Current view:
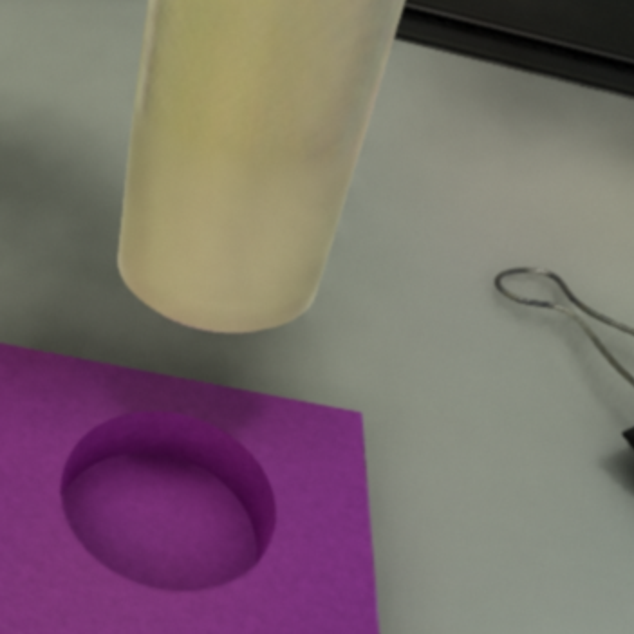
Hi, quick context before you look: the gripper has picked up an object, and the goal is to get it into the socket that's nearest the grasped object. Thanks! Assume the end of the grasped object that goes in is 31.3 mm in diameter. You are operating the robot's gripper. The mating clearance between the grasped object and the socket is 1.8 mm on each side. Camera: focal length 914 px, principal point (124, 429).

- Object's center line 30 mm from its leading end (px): (253, 96)
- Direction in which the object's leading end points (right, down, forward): [-0.11, 0.73, 0.67]
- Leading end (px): (214, 283)
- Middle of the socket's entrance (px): (169, 494)
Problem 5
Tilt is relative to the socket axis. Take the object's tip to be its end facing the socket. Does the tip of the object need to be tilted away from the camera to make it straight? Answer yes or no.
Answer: yes
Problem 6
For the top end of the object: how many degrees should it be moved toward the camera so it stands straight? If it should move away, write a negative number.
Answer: +6.6°
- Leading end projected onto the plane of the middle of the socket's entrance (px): (182, 387)
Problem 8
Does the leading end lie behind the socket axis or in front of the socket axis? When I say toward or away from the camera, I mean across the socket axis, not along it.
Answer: Behind
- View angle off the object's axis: 57.7°
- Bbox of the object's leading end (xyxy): [121, 235, 305, 339]
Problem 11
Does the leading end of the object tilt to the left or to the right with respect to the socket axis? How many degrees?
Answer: Right, 4.8°
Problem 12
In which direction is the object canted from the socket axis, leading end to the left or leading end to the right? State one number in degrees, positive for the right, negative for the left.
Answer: 4.8
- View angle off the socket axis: 37.6°
